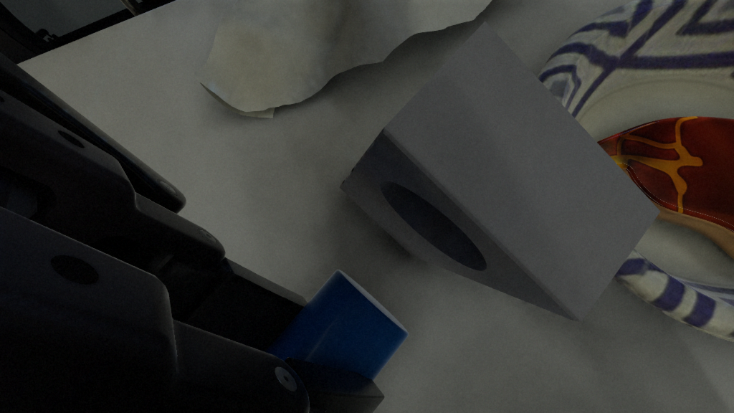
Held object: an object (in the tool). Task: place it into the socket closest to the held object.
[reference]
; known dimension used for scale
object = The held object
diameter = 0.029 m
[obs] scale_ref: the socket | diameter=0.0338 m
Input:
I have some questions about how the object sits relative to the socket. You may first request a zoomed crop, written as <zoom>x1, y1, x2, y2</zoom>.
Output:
<zoom>300, 123, 590, 413</zoom>
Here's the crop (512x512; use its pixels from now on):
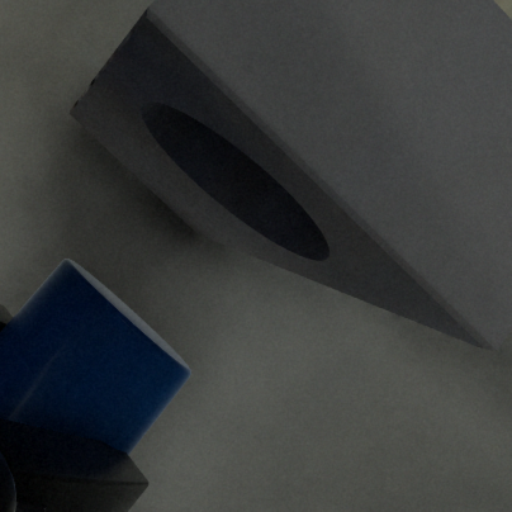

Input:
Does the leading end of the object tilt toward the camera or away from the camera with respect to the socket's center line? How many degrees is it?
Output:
away, 1 deg

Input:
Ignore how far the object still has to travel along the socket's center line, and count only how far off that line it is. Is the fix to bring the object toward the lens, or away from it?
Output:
Toward the lens, 19.2 mm.

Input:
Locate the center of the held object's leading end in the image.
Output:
x=128, y=311

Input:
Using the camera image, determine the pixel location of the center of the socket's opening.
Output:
x=227, y=182

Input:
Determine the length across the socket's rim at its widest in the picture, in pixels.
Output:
241 px

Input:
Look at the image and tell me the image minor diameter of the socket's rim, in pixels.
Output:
55 px

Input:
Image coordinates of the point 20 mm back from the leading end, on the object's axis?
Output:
x=50, y=405

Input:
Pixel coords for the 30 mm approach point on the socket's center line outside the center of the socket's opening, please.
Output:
x=89, y=342

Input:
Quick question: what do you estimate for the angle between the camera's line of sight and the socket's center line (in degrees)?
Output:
77 deg

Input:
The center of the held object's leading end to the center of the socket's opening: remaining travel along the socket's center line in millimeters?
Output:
24.7 mm

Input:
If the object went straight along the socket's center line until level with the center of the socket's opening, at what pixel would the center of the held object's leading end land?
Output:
x=218, y=206

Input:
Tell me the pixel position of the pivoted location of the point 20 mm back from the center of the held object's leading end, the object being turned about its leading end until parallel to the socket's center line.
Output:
x=49, y=403

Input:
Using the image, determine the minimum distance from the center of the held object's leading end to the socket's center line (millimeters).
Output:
19.2 mm
